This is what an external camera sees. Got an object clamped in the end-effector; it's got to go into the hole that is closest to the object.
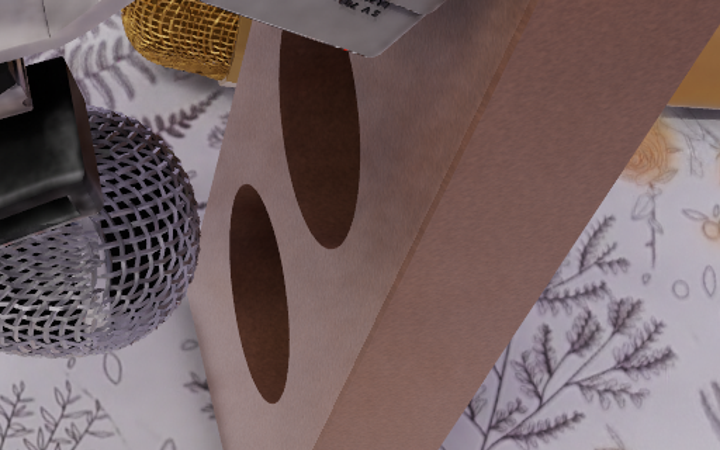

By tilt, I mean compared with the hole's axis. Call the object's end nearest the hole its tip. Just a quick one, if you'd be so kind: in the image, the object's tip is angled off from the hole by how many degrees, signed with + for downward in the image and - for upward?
-2°

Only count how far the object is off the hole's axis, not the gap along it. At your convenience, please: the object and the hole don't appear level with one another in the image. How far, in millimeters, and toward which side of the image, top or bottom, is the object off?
Toward the bottom, 17.3 mm

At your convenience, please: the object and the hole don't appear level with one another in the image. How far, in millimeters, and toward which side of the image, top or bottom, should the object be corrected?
Toward the top, 17.3 mm

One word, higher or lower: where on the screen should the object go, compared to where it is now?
higher

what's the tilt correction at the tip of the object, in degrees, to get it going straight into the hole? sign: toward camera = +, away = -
-4°

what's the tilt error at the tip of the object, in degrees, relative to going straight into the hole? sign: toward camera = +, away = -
+4°

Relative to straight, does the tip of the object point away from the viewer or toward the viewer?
toward

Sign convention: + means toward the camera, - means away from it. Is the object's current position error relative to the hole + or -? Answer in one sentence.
The error is -.

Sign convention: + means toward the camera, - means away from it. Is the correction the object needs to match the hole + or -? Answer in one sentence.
The correction is +.
